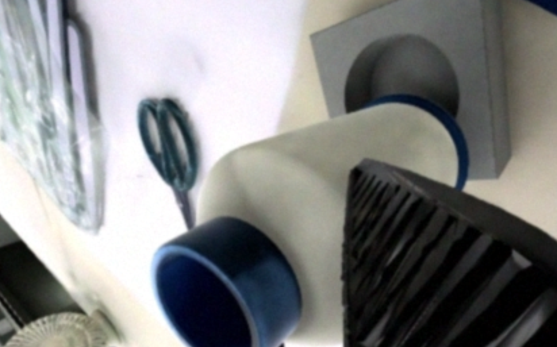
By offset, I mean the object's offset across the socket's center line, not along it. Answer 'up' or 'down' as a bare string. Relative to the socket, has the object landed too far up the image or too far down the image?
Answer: down
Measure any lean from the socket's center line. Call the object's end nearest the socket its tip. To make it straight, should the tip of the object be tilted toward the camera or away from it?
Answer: The tip should be tilted 6° toward the camera.
